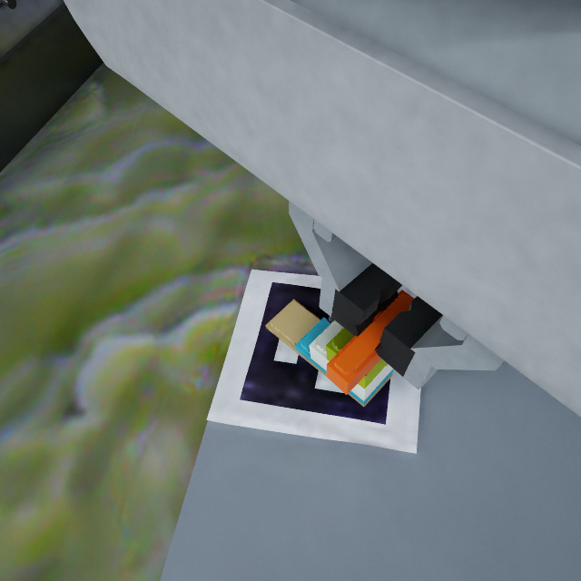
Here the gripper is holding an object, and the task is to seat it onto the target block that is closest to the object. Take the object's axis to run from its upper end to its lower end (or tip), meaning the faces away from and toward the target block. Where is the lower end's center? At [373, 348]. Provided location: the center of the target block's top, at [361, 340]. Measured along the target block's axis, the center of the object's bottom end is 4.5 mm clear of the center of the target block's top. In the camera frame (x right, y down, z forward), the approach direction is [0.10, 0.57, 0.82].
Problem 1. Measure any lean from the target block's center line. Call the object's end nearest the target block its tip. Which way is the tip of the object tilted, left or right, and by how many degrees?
Left, 2.9 degrees

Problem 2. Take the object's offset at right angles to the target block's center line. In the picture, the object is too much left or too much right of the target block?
Too much right

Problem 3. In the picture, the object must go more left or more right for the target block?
More left

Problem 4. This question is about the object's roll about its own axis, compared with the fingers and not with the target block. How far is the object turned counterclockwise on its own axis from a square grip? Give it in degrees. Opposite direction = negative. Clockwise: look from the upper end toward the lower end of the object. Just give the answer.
-0.1

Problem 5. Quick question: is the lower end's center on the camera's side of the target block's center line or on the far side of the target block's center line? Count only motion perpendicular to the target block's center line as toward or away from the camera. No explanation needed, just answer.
camera's side

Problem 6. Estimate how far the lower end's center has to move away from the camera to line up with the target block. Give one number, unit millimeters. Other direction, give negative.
+4.7

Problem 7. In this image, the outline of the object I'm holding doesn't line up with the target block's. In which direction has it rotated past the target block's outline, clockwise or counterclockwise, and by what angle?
Clockwise, 1.6°.

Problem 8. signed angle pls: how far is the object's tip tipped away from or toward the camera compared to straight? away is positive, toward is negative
+4.2°

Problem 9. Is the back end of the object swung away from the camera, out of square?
No

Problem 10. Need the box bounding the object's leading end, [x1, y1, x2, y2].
[326, 305, 418, 395]

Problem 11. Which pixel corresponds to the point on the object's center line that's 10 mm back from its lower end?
[376, 333]

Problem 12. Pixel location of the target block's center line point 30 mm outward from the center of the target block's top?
[364, 283]

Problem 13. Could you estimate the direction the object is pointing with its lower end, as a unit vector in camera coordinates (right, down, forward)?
[0.06, 0.50, 0.86]

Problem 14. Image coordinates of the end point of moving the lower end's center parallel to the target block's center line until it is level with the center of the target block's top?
[372, 355]

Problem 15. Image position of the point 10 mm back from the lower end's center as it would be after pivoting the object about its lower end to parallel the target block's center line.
[374, 331]
